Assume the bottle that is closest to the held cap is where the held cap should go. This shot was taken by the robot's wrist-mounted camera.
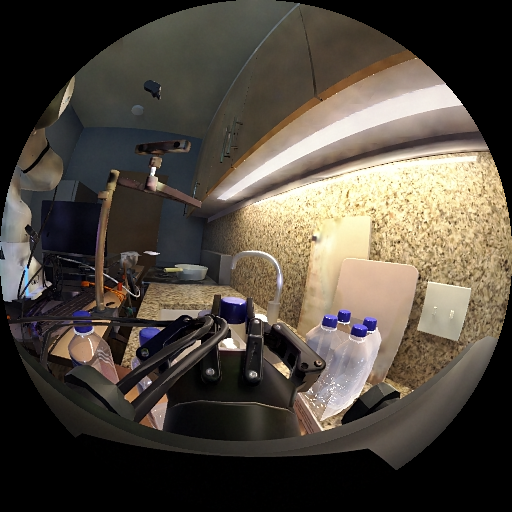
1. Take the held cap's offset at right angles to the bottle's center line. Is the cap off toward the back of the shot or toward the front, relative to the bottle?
Toward the front
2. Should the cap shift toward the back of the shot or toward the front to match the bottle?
Toward the back
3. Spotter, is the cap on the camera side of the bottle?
Yes
